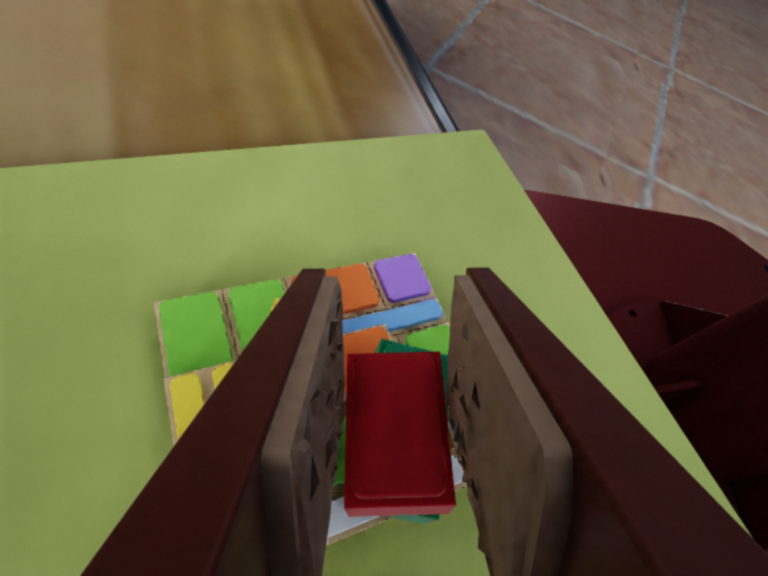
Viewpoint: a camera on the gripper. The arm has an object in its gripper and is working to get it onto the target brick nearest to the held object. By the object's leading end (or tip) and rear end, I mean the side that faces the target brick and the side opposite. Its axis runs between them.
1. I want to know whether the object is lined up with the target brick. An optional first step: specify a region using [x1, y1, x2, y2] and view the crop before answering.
[170, 196, 550, 576]
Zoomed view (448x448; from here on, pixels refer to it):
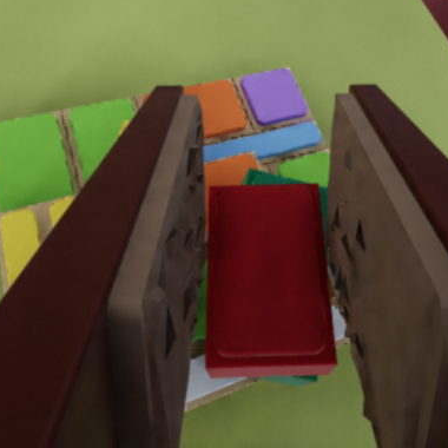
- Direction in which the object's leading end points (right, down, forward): [0.01, 0.55, 0.83]
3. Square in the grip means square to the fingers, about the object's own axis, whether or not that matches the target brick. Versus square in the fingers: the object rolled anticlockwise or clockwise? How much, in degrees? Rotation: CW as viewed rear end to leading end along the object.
Anticlockwise, 0.9°
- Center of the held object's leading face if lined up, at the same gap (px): (291, 252)
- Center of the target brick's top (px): (283, 261)
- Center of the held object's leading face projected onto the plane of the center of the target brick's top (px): (259, 293)
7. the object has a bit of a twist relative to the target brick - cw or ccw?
ccw
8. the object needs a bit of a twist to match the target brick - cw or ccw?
cw
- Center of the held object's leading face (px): (266, 286)
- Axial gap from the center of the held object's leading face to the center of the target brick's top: 5 mm
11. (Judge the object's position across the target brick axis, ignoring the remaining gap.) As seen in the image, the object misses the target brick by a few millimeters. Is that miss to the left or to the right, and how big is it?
To the left, 4 mm
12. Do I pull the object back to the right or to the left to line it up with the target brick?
right
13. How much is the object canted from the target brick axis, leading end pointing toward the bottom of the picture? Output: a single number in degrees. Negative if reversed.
1.3
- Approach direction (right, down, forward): [-0.22, 0.52, 0.83]
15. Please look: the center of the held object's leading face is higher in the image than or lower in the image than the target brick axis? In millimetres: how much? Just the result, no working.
Lower, 5 mm
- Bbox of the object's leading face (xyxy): [210, 208, 328, 378]
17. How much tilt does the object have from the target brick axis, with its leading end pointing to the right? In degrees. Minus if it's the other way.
12.9
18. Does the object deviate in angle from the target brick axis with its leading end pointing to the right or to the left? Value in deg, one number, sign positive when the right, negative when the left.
12.9
